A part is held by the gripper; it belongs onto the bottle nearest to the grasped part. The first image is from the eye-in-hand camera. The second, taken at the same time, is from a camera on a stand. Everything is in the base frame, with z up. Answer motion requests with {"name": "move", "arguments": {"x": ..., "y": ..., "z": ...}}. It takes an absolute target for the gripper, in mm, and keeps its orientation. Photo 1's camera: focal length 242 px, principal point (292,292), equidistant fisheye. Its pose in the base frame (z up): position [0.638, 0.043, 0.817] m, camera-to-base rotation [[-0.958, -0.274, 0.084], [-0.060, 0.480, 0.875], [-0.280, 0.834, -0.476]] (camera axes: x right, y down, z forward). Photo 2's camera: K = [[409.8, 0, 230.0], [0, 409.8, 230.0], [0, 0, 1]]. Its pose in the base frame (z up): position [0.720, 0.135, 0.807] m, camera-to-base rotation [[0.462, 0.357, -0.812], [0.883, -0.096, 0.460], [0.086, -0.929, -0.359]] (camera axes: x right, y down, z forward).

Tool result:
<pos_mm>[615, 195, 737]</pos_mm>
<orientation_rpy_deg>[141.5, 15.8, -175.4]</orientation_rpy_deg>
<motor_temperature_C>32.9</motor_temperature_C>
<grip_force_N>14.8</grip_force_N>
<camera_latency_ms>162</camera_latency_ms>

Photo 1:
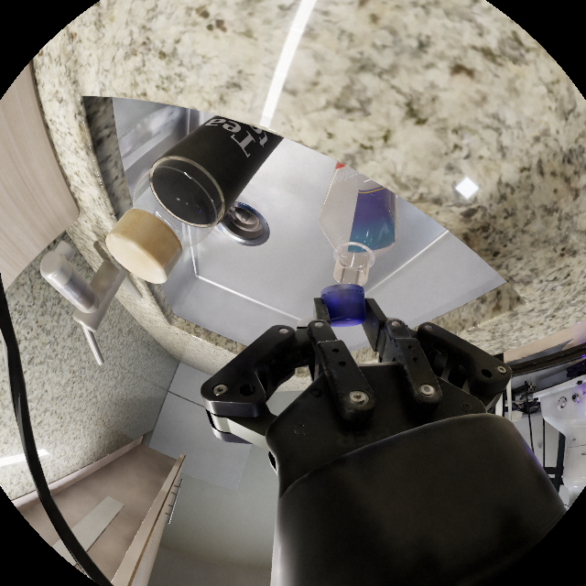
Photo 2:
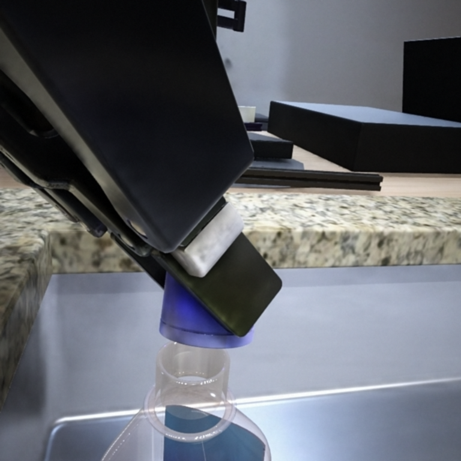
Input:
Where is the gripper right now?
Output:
[615, 195, 737]
